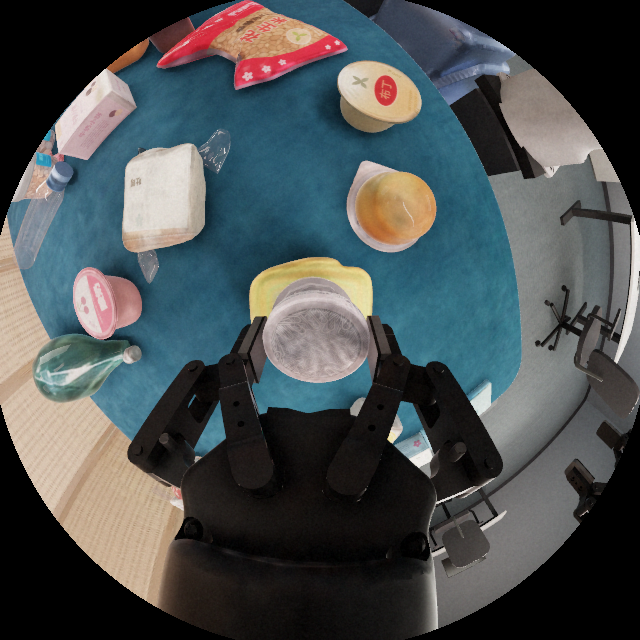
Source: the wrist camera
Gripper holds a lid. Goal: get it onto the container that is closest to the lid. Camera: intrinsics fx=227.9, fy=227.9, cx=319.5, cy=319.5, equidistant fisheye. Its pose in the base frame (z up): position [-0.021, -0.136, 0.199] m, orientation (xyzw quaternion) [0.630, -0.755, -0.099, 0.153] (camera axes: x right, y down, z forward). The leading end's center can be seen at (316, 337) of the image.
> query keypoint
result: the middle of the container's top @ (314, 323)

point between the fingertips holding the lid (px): (316, 329)
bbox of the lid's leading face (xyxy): [265, 290, 368, 372]
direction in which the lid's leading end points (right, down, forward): [0.03, -0.54, 0.84]
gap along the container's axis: 24 mm
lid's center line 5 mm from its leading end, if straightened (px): (317, 340)
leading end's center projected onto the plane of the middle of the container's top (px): (313, 322)
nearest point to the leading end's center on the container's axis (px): (317, 338)
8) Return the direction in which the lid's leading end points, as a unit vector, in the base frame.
[0.20, -0.17, -0.97]
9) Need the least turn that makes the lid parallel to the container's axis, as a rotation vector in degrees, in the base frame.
[10, 11, 0]
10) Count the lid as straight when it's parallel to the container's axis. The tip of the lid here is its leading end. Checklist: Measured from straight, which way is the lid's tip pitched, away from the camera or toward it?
The tip is pitched 11° toward the camera.
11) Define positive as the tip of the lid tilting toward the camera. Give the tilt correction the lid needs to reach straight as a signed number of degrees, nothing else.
-11
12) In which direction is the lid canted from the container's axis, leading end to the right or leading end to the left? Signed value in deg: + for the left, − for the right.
-10
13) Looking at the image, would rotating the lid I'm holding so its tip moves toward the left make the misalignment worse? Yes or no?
No
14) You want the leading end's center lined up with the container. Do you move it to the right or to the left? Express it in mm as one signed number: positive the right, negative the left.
0
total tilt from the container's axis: 15°
